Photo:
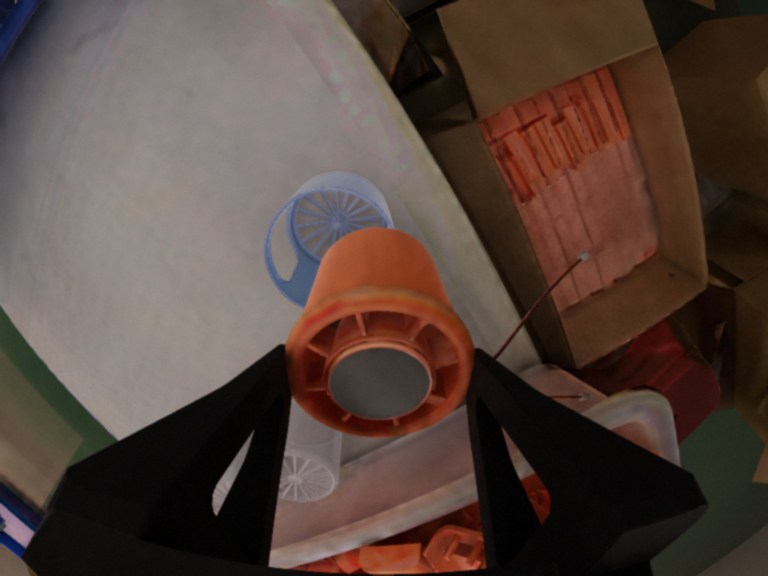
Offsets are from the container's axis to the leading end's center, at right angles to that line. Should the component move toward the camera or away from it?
toward
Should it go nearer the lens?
Yes
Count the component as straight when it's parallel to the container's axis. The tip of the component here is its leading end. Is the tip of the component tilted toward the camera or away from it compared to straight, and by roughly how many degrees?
Toward the camera, 6°
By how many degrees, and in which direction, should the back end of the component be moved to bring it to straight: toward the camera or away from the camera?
6°, toward the camera
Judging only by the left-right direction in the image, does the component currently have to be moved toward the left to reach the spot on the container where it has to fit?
Yes
